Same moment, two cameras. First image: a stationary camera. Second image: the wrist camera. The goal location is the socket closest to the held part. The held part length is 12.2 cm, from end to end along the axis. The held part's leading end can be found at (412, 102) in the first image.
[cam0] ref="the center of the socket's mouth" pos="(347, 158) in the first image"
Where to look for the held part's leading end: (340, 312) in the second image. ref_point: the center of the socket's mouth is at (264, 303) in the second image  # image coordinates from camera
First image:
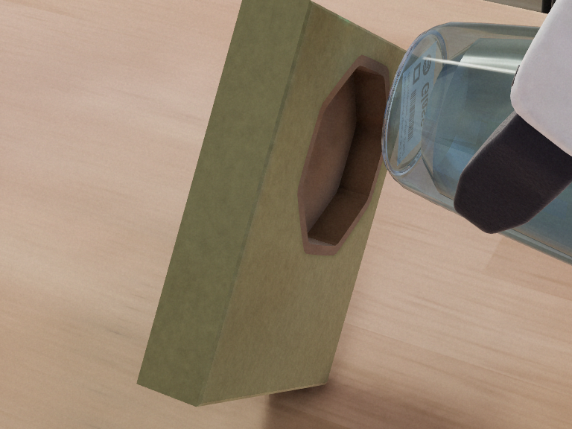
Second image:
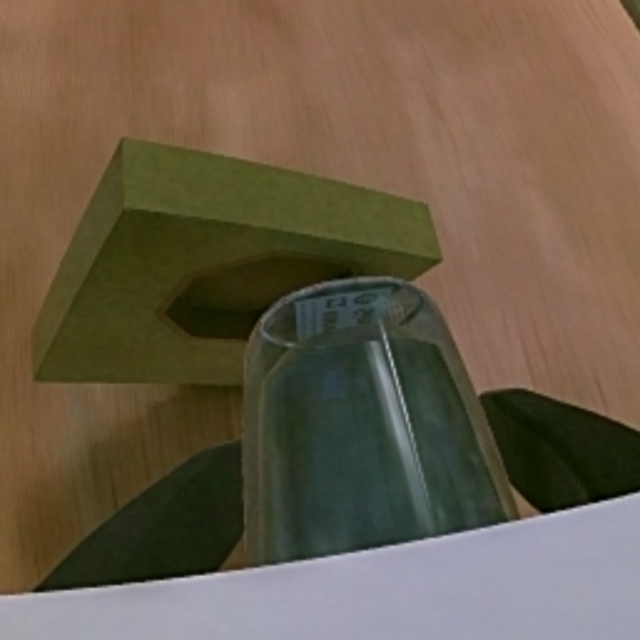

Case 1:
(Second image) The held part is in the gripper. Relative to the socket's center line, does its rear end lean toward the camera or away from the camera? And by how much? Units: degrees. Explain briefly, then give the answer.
If it were straight, the held part would be seen about 68° from end-on
It's seen about 69° from end-on
Its rear end leans 69 - 68 = 1° away from the camera, so its leading end points toward the camera
So: 1 degree away

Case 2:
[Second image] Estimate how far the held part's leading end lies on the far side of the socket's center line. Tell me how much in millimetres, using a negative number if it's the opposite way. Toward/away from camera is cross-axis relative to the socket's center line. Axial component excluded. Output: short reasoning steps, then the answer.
The second image: leading end at (340, 312), socket at (264, 303)
The first image: leading end at (412, 102), socket at (347, 158)
Let g be the gap along the axis, d the offset away from the second image's camera, and s the offset to the right in the second image
s ≈ 21.2 mm
In the second image it looks 5.7 mm out along the axis: 0.92 g + 0.4 d - 0.02 s = 5.7
In the first image it looks -22.3 mm across the axis (down is positive): 0.8 d - 0.59 s = -22.3
Solving: g = 12.0 mm, d = -12.2 mm
So: -12.2
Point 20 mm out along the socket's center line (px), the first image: (406, 174)
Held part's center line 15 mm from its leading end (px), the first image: (457, 114)
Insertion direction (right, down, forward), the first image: [-0.88, -0.27, 0.40]
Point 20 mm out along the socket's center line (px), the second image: (274, 365)
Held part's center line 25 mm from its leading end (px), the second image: (357, 398)
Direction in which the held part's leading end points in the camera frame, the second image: [-0.19, -0.95, 0.25]
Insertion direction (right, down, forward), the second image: [-0.18, -0.95, 0.25]
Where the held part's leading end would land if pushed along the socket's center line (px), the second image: (332, 274)
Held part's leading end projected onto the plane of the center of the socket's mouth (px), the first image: (377, 93)
